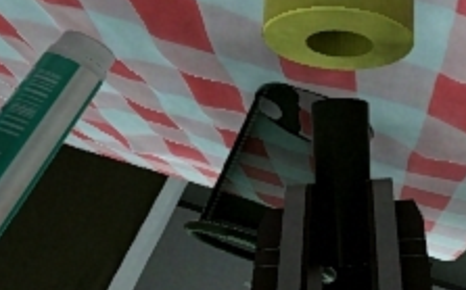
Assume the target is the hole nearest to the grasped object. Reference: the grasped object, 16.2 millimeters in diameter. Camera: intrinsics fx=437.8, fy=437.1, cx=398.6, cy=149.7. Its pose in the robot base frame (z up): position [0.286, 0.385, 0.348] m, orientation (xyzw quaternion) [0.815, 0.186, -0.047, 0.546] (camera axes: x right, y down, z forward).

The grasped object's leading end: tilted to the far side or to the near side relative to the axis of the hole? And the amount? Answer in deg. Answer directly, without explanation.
near side, 4°

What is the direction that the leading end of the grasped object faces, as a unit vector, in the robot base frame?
[-0.39, 0.24, -0.89]

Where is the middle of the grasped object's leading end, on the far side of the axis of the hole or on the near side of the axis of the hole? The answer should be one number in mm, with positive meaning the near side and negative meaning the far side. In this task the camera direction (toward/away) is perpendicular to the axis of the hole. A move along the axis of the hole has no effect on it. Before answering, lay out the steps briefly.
Leading end at [339, 103], hole at [339, 44]
Gap along the axis ≈ 17.2 mm
Pushed straight in, it lands at [341, 45]
Its miss has a component of 0.3 px to the far side
Scale that way ≈ 1.4 px/mm
Offset = 0.3 / 1.4 = 0.2 mm
Answer: -0.2

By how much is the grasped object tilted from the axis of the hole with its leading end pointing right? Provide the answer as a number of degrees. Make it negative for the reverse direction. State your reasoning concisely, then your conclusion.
Leading end at [339, 103]
30 mm back along its center line: [344, 212]
If it were straight, that would be at [336, 212]
The difference has a component of 7.8 px right
At about 3.76 px/mm, that's 7.8 / 3.76 = 2.1 mm
Its tail end leans asin(2.1 / 30) = 4° that way, so its leading end points left
Answer: -4

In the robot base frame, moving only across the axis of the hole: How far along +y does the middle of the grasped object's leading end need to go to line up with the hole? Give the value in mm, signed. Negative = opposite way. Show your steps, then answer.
Move right ≈ -0.4 mm, along [0.94, 0.11, -0.31]
Move to the far side ≈ -0.2 mm, along [0.05, -0.98, -0.21]
y: -0.4 × 0.11 + -0.2 × -0.98 = 0.2 mm
Answer: 0.2

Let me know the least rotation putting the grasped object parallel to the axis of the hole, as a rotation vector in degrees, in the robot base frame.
[-3, -4, 0]
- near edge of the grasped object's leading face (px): [340, 97]
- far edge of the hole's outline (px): [339, 57]
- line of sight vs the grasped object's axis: 79°
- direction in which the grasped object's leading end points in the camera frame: [-0.05, -0.99, 0.09]
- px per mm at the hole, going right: 3.6
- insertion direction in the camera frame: [0.00, -0.99, 0.16]
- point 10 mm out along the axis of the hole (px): [338, 78]
